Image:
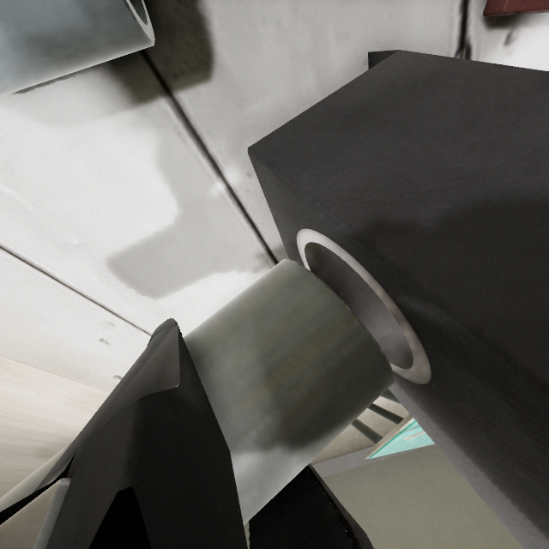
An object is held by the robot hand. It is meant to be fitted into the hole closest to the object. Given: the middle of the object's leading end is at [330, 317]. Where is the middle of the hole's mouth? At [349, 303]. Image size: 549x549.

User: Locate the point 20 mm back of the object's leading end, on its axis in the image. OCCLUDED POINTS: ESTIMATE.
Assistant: [261, 376]
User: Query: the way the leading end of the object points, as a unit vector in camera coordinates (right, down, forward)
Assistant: [0.78, -0.61, 0.13]
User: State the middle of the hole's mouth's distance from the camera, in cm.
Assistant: 5.8 cm
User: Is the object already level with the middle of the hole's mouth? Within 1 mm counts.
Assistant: No
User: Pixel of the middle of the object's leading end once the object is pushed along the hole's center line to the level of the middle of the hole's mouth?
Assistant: [350, 302]
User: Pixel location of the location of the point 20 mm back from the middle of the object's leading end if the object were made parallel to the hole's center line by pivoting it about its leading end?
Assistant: [258, 370]
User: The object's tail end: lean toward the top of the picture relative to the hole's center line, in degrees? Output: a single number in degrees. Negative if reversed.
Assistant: -4
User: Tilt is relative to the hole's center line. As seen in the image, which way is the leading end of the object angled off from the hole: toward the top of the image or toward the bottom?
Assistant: top
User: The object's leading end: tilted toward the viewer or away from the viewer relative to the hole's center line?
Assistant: Away
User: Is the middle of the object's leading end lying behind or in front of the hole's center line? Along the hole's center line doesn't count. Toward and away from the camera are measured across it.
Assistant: In front
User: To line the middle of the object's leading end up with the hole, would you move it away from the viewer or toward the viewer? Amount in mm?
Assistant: 1.7 mm away
